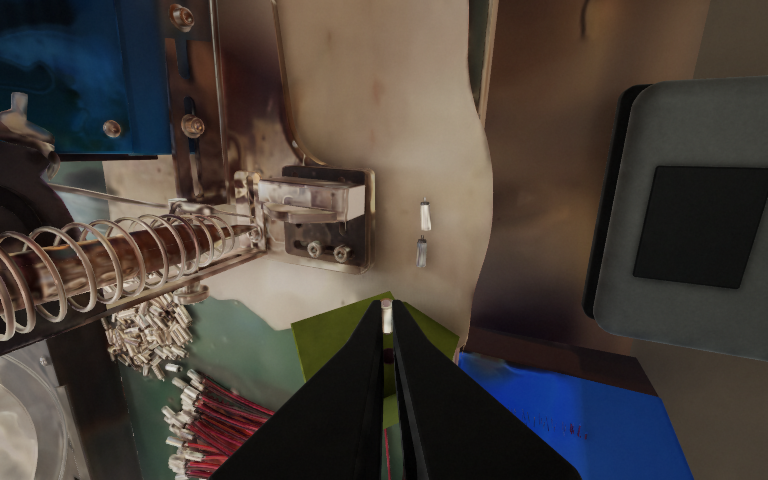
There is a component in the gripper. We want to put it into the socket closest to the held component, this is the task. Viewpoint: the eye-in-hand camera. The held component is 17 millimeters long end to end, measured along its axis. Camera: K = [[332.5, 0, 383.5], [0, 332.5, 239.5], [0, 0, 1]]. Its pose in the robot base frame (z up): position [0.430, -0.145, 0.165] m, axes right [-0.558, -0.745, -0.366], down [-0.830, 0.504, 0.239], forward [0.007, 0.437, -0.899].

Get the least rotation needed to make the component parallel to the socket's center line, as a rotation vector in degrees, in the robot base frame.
[1, 2, 1]
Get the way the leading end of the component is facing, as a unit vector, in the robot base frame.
[-0.66, 0.64, -0.39]
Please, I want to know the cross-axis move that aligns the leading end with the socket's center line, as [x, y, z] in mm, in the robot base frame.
[-1.1, -0.3, 1.5]
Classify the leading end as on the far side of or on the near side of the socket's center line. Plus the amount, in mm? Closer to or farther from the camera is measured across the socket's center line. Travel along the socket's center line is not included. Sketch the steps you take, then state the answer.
Leading end at (387, 333), socket at (389, 356)
Gap along the axis ≈ 10.8 mm
Pushed straight in, it lands at (388, 351)
Its miss has a component of 4.2 px to the far side
Scale that way ≈ 2.31 px/mm
Offset = 4.2 / 2.31 = 1.8 mm
So: 1.8 mm to the far side
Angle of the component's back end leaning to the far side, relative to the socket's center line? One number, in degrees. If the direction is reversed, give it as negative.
-2
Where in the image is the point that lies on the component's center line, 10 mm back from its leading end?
(386, 316)
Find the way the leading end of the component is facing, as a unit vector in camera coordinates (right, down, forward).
[0.04, 0.78, 0.63]
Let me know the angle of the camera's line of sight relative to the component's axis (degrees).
35
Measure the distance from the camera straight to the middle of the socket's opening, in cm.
13.2 cm
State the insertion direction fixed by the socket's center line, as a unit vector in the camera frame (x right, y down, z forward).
[0.03, 0.80, 0.60]
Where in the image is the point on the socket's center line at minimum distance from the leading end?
(388, 338)
